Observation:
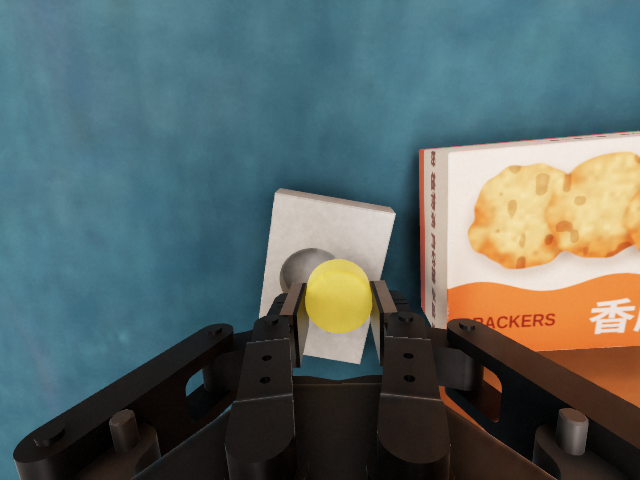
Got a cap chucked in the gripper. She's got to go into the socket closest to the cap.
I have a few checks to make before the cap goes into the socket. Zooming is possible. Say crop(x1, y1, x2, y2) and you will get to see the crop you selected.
crop(210, 160, 440, 390)
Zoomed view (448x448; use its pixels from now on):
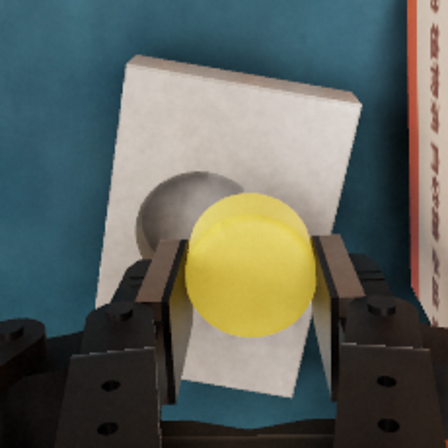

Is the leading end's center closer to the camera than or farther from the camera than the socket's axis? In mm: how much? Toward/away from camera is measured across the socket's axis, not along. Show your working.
Leading end at [249, 251], socket at [200, 233]
Gap along the axis ≈ 11.6 mm
Pushed straight in, it lands at [249, 233]
Its miss has a component of 4.2 px closer to the camera
Scale that way ≈ 3.39 px/mm
Offset = 4.2 / 3.39 = 1.2 mm
Final answer: Closer, 1.2 mm

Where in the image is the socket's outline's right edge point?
[265, 238]

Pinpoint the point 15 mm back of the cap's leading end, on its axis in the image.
[250, 275]

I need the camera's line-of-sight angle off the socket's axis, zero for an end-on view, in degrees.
24°

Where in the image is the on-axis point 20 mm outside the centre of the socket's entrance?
[194, 266]

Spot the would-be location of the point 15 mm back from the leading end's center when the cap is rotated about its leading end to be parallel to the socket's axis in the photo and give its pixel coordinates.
[250, 278]
